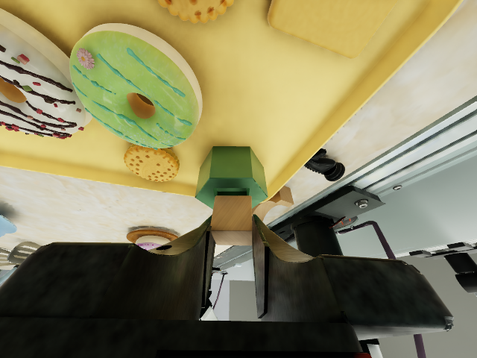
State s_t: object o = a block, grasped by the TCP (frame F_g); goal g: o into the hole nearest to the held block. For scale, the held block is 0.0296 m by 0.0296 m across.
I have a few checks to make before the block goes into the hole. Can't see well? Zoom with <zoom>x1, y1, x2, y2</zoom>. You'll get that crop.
<zoom>180, 160, 280, 260</zoom>
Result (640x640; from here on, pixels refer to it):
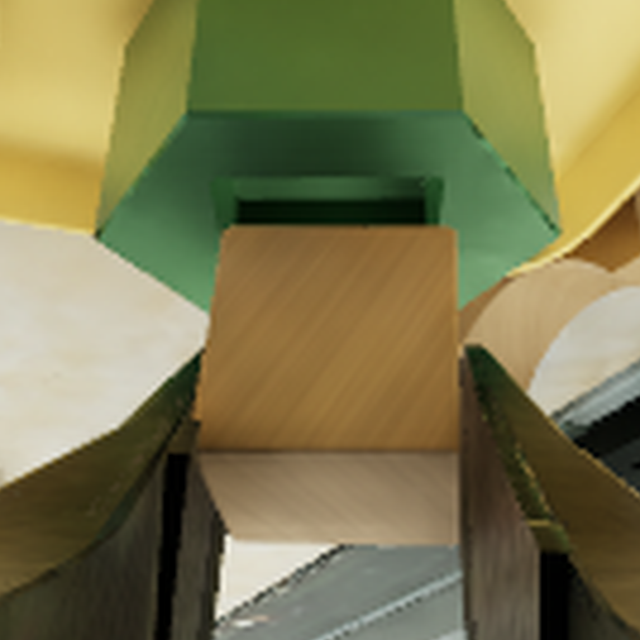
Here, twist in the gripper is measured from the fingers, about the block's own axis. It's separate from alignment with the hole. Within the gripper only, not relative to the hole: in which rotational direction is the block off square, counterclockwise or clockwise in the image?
Counterclockwise
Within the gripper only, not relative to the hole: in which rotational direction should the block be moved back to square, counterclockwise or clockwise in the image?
Clockwise
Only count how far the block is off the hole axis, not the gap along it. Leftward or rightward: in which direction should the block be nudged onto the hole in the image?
Leftward
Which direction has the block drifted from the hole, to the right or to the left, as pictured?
It has drifted to the right.
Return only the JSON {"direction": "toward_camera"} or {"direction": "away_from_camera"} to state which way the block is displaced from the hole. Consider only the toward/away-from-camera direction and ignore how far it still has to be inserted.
{"direction": "toward_camera"}
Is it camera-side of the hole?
Yes.
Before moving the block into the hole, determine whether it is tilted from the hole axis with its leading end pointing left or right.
Right
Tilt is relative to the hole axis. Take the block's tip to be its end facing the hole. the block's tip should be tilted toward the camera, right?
yes
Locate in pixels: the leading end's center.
(347, 286)
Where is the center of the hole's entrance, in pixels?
(328, 239)
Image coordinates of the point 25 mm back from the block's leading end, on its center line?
(336, 465)
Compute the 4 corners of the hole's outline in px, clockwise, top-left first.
(208, 178), (445, 177), (430, 291), (229, 292)
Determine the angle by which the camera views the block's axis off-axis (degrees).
58°
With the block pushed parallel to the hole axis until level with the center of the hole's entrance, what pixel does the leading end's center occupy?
(347, 217)
